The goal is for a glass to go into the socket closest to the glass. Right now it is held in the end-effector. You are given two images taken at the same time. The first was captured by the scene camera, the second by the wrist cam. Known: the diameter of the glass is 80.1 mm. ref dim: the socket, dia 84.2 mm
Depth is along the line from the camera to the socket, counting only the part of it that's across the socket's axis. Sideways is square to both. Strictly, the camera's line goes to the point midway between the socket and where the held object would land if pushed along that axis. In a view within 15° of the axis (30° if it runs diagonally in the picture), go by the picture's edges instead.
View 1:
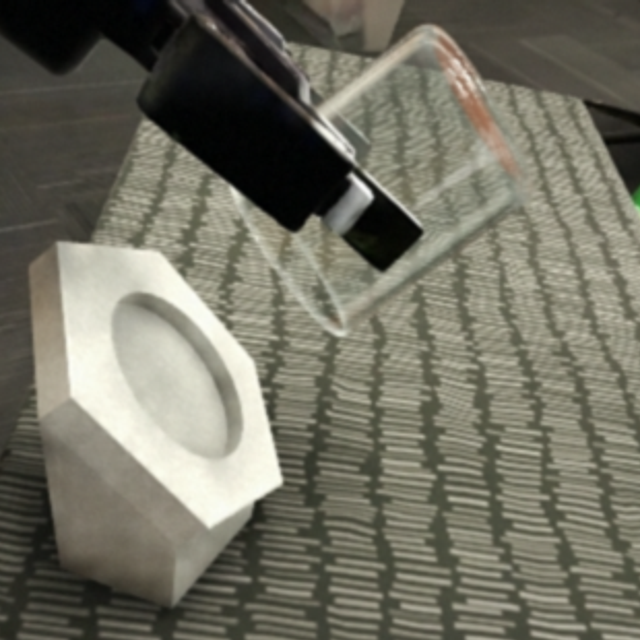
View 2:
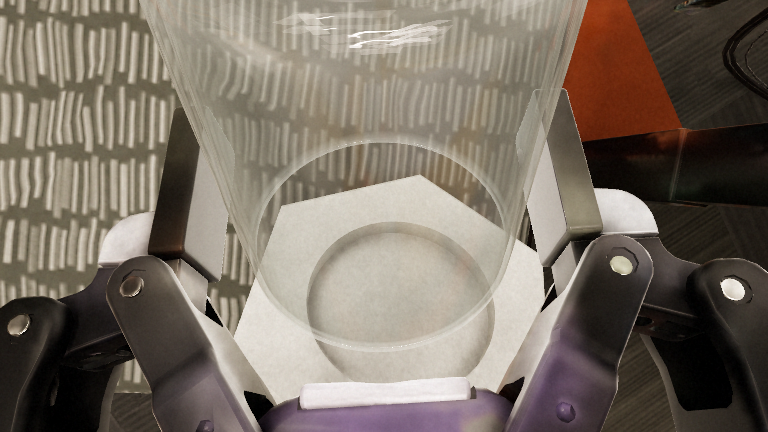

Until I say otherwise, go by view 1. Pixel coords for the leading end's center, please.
x=288, y=256

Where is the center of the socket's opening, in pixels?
x=182, y=374

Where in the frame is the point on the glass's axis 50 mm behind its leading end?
x=390, y=180

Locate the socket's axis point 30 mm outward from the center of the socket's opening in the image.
x=233, y=341

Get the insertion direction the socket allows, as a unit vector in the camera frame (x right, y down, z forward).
[-0.79, 0.43, 0.44]

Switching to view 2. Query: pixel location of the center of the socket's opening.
x=402, y=298

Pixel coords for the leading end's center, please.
x=380, y=229

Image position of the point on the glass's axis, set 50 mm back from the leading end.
x=373, y=102

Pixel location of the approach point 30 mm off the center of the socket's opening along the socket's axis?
x=413, y=264

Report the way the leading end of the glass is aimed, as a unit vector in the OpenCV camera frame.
[0.02, 0.60, 0.80]

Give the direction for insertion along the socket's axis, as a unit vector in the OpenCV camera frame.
[-0.11, 0.59, 0.80]

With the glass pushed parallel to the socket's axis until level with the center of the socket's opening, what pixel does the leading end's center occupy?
x=363, y=317

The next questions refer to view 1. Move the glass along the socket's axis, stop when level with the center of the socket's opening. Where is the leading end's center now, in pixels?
x=171, y=337

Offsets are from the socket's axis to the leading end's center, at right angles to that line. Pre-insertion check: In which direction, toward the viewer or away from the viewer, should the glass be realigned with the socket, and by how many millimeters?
Toward the viewer, 10.9 mm

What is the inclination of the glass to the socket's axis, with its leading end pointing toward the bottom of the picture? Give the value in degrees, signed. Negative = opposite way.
3

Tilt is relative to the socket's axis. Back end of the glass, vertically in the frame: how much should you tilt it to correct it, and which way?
3°, down

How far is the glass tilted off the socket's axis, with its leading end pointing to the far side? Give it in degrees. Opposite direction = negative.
-7

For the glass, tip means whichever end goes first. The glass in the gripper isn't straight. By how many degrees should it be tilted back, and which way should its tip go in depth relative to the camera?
7°, tip away from the camera

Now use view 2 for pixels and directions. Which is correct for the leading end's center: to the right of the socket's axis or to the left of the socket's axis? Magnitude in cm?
left, 1.42 cm

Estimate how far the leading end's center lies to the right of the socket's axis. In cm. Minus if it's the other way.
-1.42

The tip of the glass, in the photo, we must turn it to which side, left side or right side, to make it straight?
left
